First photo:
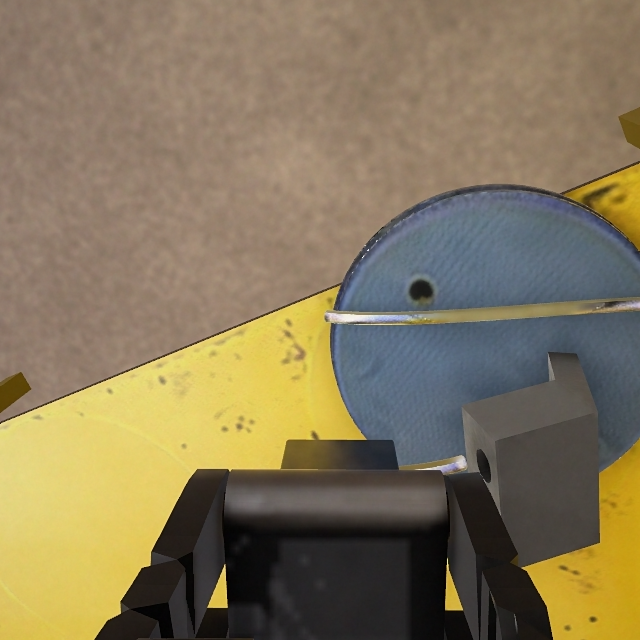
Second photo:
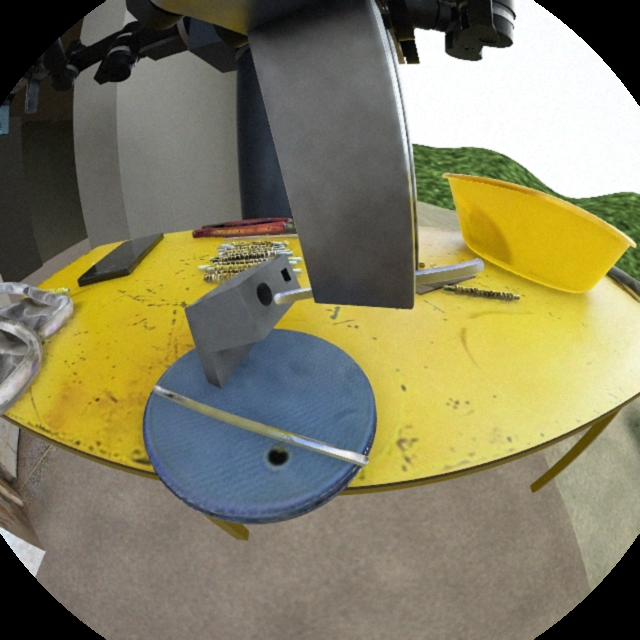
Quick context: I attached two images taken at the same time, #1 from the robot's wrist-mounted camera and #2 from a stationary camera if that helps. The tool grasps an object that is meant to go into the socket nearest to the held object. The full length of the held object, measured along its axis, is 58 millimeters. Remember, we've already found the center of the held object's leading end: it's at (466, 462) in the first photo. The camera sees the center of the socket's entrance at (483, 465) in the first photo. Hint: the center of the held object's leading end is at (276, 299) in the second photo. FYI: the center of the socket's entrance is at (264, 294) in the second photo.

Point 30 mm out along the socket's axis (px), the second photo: (357, 263)
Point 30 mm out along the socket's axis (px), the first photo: (356, 502)
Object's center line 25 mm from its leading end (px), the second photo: (354, 286)
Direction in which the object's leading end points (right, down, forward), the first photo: [0.99, -0.10, 0.13]
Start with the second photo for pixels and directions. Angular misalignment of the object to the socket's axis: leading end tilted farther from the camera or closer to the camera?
Farther
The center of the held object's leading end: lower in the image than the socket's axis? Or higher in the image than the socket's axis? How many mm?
2.6 mm lower
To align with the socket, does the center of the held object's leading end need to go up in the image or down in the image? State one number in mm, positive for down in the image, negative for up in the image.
-2.6
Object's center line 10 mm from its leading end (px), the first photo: (423, 467)
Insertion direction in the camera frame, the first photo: [0.96, -0.23, 0.17]
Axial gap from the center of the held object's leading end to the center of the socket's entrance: 3.0 mm
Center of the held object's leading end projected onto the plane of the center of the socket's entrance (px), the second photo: (268, 302)
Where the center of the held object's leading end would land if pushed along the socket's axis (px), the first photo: (478, 458)
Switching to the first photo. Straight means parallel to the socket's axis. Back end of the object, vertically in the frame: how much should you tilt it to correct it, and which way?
8°, down
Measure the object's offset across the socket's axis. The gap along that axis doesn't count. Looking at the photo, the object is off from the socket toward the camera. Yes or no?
No
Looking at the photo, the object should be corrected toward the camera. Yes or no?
Yes
